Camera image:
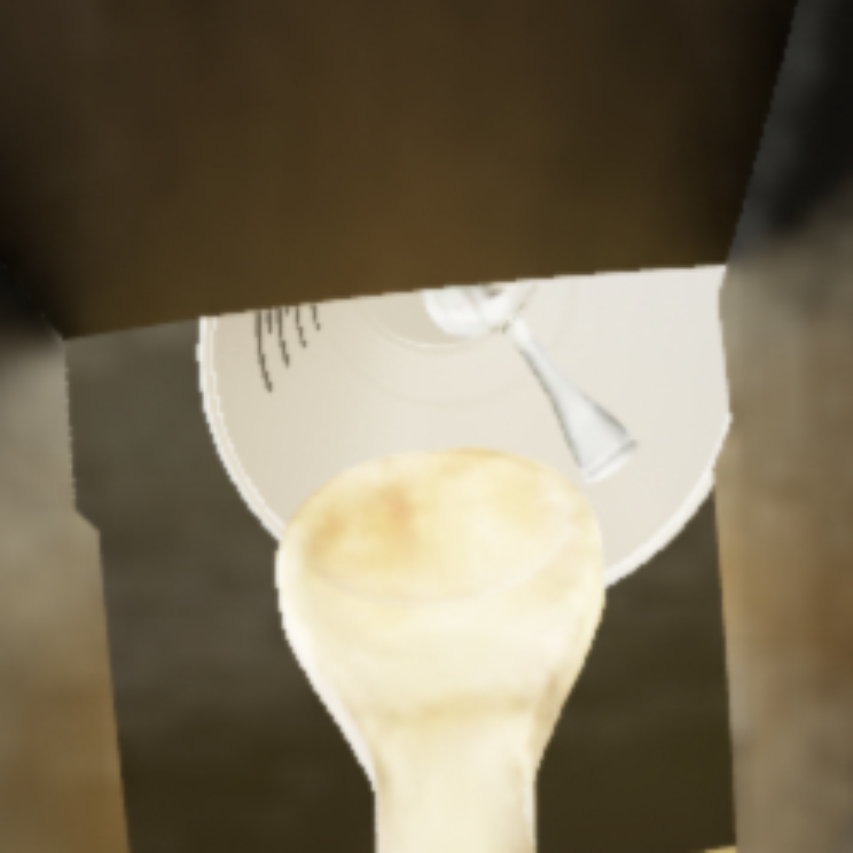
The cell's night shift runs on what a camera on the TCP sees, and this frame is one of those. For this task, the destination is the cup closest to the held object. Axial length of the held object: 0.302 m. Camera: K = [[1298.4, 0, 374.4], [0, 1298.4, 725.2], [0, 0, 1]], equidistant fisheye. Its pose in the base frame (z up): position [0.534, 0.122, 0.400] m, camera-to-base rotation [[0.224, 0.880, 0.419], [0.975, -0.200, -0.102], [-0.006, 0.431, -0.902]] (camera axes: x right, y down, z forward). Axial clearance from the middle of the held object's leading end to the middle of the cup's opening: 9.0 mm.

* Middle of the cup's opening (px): (479, 360)
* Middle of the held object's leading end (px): (430, 465)
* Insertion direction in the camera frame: [0.01, -0.43, 0.90]
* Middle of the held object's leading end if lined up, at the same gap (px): (482, 369)

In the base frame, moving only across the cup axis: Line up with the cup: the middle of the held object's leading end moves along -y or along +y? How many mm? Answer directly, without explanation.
12.1 mm +y

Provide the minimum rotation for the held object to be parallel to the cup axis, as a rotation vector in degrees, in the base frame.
[-1, -2, 0]

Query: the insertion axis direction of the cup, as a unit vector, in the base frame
[0.00, 0.00, -1.00]

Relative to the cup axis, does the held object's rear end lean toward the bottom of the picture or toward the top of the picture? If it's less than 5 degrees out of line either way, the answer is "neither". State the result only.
neither

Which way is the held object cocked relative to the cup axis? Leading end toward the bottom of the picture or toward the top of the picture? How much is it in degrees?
2 degrees up

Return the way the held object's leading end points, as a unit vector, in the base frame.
[-0.03, 0.02, -1.00]

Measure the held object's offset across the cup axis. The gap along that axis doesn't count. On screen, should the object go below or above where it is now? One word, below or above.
above

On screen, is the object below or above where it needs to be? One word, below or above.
below
